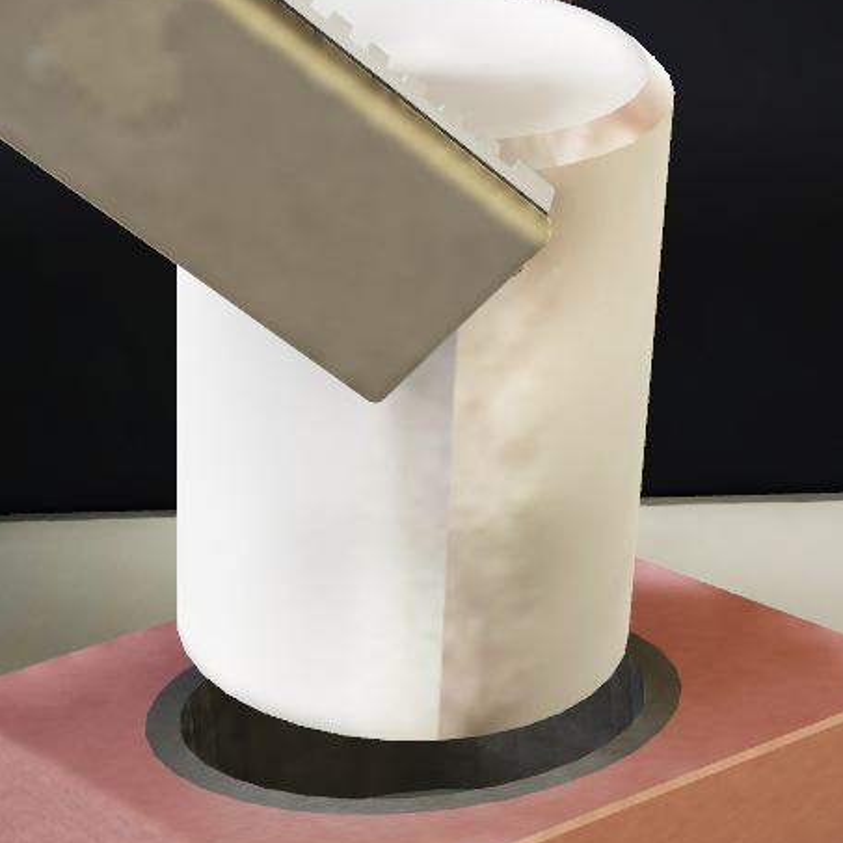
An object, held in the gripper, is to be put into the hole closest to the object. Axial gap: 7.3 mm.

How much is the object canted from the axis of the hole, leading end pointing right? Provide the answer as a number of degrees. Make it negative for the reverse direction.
-6
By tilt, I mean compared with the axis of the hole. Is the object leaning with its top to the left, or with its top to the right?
Top to the right
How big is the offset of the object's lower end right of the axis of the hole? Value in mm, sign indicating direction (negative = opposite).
-0.4
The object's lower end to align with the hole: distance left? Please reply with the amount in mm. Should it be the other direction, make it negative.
-0.4
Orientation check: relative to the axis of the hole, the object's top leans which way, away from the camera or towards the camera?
towards
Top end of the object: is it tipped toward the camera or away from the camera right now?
toward
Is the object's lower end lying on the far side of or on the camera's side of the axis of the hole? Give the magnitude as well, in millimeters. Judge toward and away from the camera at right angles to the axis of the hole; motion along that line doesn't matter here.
far side, 1.0 mm
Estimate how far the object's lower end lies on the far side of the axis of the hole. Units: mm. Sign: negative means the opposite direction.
1.0
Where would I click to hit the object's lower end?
(403, 628)
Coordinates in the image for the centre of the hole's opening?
(413, 700)
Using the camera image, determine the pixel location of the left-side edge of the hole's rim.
(178, 720)
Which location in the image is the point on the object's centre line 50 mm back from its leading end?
(422, 159)
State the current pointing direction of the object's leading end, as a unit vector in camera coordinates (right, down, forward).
[-0.05, 0.88, 0.47]
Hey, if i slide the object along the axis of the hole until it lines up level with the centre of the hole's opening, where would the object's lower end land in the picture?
(408, 697)
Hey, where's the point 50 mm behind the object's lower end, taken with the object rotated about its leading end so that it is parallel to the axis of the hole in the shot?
(362, 133)
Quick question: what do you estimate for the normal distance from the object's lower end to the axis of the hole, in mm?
1.1 mm
